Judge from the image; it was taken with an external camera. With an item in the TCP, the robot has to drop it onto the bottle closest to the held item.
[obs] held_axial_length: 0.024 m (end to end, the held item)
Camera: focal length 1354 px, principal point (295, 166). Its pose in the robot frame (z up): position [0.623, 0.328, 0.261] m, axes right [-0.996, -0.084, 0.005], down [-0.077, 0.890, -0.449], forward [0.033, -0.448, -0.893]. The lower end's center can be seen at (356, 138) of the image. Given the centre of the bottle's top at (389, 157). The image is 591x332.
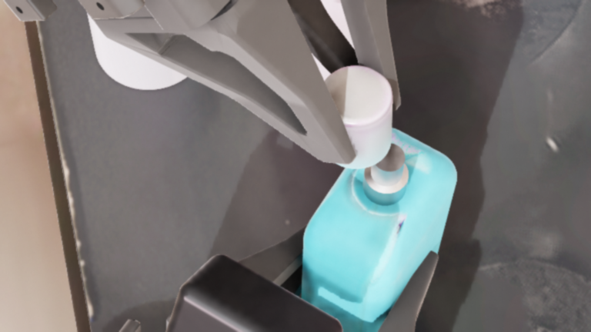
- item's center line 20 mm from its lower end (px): (355, 102)
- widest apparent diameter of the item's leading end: 70 px
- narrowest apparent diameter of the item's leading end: 59 px
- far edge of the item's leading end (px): (360, 109)
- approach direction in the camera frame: [-0.01, 0.45, 0.89]
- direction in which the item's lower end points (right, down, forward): [0.04, 0.52, 0.86]
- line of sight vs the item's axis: 32 degrees
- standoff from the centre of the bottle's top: 8.9 mm
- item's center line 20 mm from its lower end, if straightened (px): (359, 106)
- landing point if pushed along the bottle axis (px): (355, 152)
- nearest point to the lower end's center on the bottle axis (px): (390, 143)
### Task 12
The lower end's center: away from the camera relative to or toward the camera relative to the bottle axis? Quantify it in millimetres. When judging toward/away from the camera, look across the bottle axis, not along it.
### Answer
away, 0.2 mm
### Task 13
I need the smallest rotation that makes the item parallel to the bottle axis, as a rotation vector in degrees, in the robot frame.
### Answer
[-4, -3, 0]
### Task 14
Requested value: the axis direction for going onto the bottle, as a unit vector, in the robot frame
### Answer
[0.00, 0.00, -1.00]
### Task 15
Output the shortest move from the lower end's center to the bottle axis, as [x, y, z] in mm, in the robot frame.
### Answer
[-10.5, 0.7, 0.0]
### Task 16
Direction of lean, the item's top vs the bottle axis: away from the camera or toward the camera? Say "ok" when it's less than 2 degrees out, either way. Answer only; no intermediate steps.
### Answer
away
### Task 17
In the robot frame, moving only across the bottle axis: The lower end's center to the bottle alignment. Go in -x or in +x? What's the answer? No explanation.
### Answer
-x
